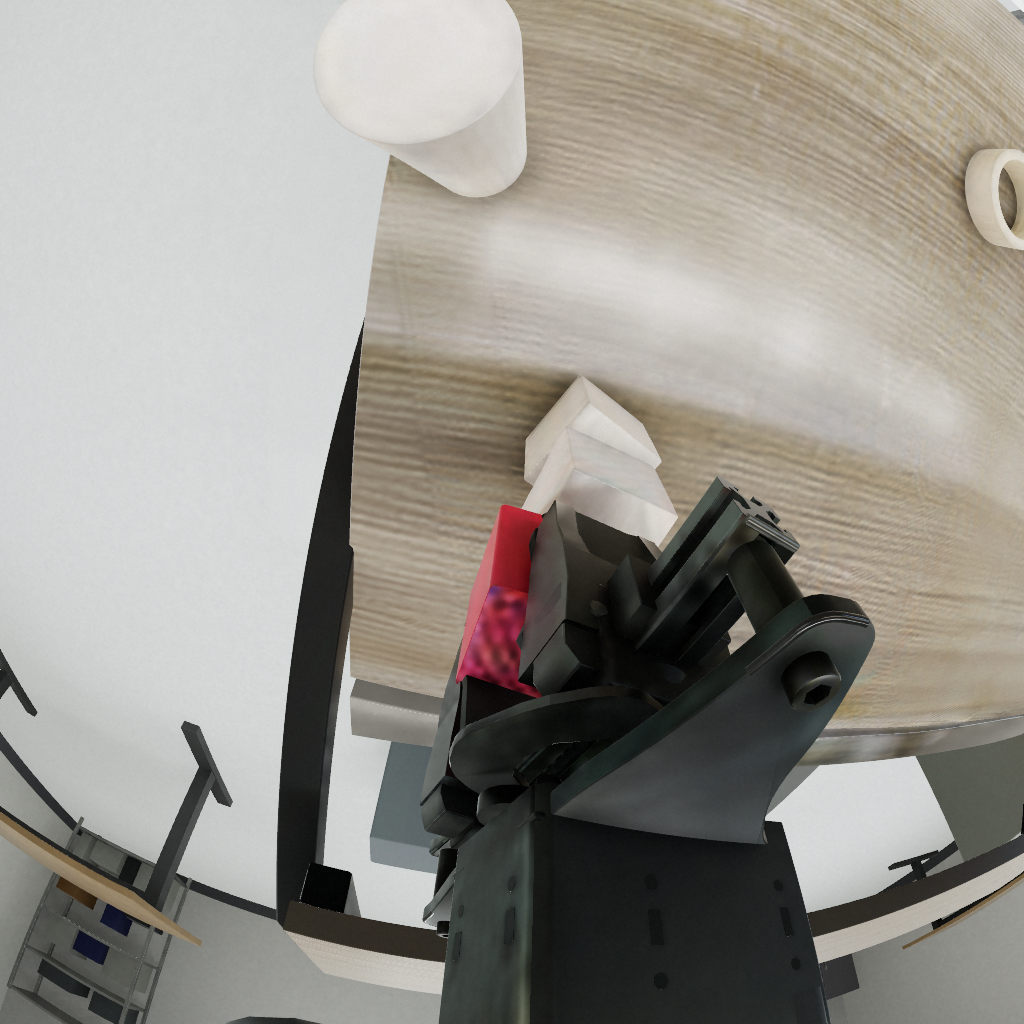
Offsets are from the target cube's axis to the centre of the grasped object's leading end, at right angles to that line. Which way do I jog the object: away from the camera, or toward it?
toward
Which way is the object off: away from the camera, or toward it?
away
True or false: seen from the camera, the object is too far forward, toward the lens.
False
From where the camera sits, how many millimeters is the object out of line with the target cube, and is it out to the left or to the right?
14.4 mm, to the left
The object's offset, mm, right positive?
-14.4 mm
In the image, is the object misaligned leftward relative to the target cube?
Yes
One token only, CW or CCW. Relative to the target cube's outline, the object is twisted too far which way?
CCW
